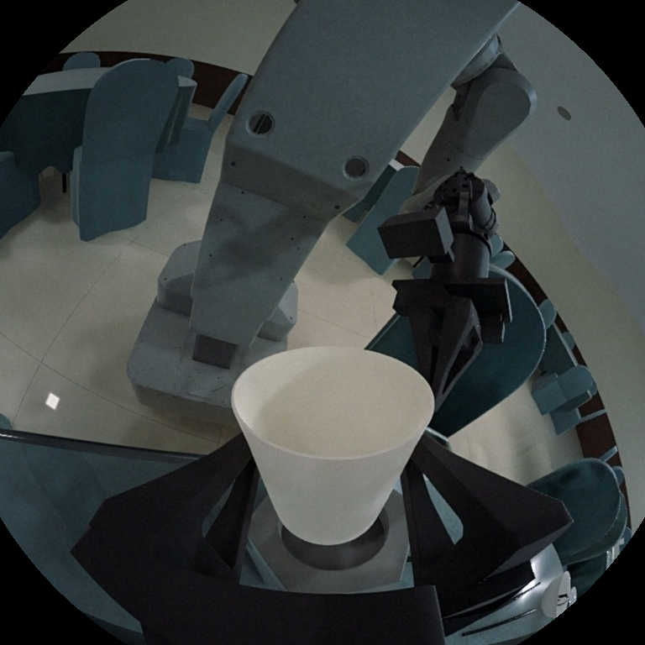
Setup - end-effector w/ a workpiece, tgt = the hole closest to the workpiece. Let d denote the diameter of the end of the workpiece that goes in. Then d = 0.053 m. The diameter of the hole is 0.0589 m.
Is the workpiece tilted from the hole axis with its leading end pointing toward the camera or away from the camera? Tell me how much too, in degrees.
Toward, 0.4 degrees
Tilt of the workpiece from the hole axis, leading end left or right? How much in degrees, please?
Left, 0.3 degrees
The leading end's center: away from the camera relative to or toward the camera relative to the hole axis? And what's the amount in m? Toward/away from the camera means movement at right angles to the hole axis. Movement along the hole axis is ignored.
Away, 0.0025 m
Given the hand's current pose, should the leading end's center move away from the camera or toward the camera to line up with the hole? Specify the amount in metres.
Toward, 0.0025 m
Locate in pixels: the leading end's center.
[327, 503]
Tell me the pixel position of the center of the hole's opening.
[334, 522]
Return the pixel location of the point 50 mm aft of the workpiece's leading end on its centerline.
[331, 433]
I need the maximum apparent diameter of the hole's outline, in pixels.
111 px
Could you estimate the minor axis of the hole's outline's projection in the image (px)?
88 px
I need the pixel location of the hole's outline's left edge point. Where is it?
[279, 516]
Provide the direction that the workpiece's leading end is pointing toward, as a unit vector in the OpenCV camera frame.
[-0.02, 0.95, 0.30]
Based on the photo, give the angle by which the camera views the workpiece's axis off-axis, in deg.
32.6 degrees
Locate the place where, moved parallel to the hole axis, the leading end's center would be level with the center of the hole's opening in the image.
[326, 518]
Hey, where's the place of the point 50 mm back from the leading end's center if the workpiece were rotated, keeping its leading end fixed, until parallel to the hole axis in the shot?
[330, 433]
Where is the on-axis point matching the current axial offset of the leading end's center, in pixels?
[335, 508]
